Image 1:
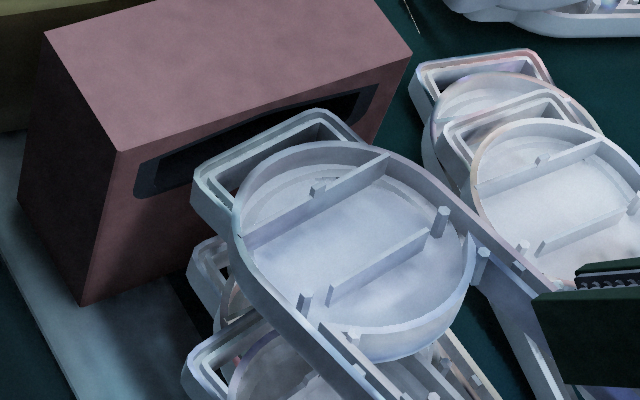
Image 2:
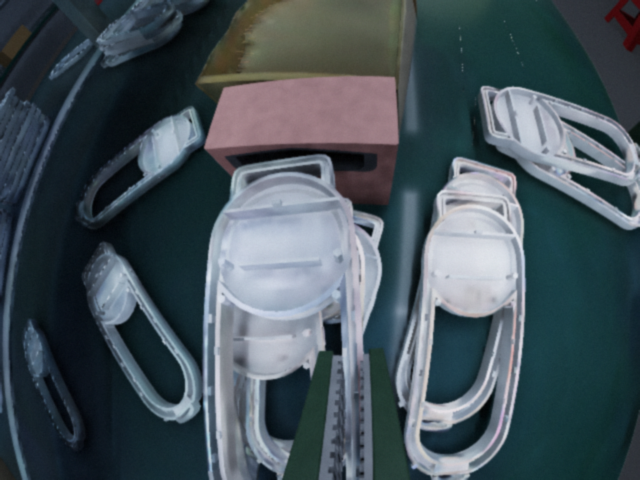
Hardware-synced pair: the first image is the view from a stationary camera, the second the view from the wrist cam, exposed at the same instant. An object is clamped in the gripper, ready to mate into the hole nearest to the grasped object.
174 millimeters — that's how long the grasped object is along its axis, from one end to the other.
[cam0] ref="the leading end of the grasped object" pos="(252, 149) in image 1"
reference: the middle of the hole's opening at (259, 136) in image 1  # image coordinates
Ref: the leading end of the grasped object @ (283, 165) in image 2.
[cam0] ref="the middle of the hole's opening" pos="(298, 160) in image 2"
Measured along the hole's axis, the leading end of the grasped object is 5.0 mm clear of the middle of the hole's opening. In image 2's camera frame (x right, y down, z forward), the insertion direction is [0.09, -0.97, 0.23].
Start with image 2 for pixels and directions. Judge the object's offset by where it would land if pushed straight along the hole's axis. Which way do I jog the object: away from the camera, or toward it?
away
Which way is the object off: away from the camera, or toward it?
toward
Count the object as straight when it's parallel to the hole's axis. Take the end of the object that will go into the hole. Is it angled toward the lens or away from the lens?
Away from the lens
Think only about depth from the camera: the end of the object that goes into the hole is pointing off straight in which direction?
Away from the camera
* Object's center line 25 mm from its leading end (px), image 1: (313, 208)
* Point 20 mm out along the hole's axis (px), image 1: (296, 192)
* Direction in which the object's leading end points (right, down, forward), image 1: [-0.66, -0.63, 0.42]
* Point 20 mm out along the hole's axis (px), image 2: (293, 196)
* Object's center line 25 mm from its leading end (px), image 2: (281, 211)
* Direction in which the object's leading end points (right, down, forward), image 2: [-0.03, -0.93, 0.37]
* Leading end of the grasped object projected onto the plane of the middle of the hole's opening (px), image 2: (284, 156)
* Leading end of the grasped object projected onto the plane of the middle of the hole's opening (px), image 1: (243, 135)
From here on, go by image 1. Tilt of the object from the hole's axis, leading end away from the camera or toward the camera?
Away
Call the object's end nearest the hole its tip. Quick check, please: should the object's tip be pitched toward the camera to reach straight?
Yes
